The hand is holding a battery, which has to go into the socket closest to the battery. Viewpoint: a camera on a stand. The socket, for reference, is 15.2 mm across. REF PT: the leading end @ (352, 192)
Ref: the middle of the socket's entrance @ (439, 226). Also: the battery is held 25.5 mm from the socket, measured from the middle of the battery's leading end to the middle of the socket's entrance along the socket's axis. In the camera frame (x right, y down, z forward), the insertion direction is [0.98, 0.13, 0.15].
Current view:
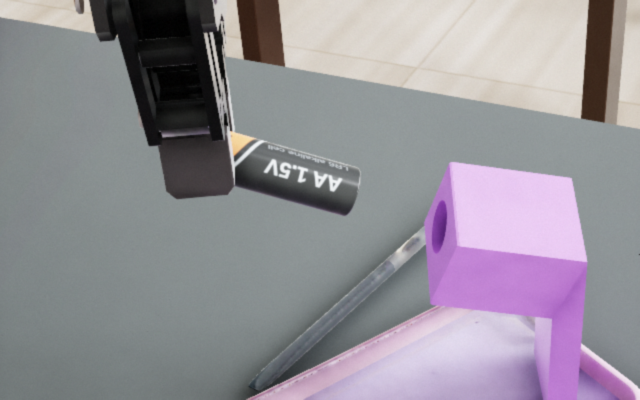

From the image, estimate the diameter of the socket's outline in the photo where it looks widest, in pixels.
54 px
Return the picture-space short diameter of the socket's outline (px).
14 px
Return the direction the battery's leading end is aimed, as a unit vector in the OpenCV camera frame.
[0.94, 0.26, 0.24]
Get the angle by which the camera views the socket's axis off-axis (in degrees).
75°
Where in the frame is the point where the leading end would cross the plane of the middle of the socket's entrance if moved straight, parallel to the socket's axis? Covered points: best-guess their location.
(441, 203)
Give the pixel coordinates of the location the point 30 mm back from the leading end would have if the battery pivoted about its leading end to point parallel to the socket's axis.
(246, 178)
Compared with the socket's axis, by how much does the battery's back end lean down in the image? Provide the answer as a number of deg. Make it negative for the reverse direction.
-8
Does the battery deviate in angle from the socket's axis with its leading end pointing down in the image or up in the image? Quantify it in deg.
down, 8°
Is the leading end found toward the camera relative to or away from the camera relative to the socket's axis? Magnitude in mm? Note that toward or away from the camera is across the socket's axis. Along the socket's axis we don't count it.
away, 0.9 mm
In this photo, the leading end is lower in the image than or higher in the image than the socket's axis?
higher
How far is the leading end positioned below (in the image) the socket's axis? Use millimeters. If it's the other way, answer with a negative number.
-6.5
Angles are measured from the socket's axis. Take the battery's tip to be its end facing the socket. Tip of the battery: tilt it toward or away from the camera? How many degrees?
Toward, 6°
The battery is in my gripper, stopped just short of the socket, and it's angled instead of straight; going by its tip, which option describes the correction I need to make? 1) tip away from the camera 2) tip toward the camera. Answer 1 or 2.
2
